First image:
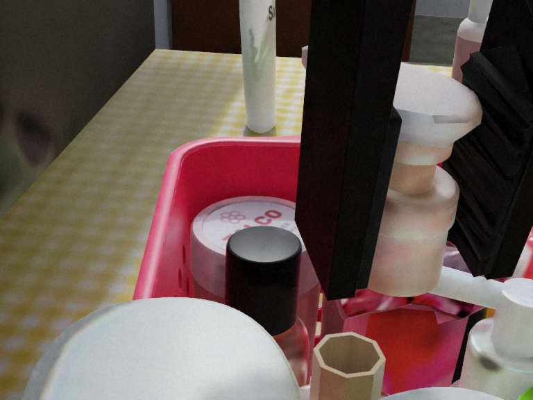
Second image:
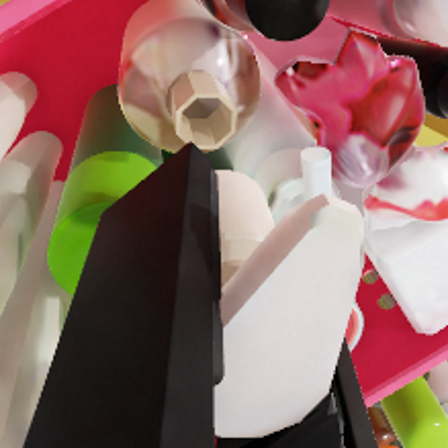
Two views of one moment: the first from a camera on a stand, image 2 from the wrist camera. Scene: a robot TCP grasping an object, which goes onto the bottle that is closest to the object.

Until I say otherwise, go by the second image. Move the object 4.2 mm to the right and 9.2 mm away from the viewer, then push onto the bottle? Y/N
No. That move goes the wrong way. Tilt the object's tail end 4 deg to the right and 3 deg toward the viewer, pivoting on its leading end. Shift the object 4.2 mm to the right and 9.2 mm toward the viewer. Then guide it straight on.
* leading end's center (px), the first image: x=393, y=266
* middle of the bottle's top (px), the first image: x=349, y=353
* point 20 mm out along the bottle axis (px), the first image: x=355, y=294
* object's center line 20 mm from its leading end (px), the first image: x=406, y=199
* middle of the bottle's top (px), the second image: x=206, y=121
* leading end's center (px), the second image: x=219, y=210
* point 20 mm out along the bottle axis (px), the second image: x=217, y=150
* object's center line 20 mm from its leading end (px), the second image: x=229, y=270
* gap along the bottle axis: 33.1 mm
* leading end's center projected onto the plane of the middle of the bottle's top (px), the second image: x=202, y=150
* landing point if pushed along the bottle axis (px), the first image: x=380, y=369
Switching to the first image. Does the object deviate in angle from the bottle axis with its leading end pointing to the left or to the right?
left
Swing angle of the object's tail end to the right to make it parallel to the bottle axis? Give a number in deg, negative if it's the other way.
-3
